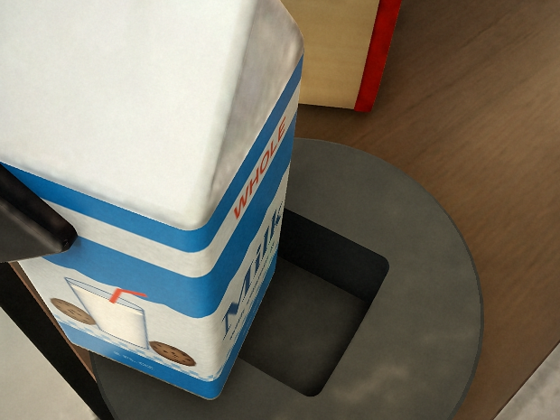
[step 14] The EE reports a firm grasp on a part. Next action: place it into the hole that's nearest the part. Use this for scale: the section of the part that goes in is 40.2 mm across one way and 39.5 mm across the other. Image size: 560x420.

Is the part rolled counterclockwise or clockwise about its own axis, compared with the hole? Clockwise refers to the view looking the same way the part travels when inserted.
counterclockwise
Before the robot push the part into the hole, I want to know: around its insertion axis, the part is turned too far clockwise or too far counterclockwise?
Too far counterclockwise
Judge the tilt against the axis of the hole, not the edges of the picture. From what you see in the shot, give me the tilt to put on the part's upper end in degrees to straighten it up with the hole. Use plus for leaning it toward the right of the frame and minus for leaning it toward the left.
-6.3°
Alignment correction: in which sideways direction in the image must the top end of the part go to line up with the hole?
Left
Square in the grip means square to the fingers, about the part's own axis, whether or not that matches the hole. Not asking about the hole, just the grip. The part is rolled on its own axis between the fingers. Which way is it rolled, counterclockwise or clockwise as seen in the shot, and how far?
Clockwise, 1.7°
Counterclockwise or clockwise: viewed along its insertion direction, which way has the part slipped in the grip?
It has slipped clockwise in the grip.
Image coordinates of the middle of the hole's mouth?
(283, 287)
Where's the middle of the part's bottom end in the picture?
(177, 303)
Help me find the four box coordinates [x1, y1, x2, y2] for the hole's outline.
[167, 194, 395, 403]
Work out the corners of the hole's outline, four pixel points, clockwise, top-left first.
(257, 194), (395, 261), (315, 403), (167, 314)
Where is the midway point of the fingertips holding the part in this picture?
(116, 149)
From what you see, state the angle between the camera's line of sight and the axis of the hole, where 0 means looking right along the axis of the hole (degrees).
25.4
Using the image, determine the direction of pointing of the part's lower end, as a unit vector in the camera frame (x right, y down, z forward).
[-0.08, 0.56, 0.82]
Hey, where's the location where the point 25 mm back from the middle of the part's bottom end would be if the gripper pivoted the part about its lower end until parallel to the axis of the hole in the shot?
(155, 255)
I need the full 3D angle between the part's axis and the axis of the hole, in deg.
6.4
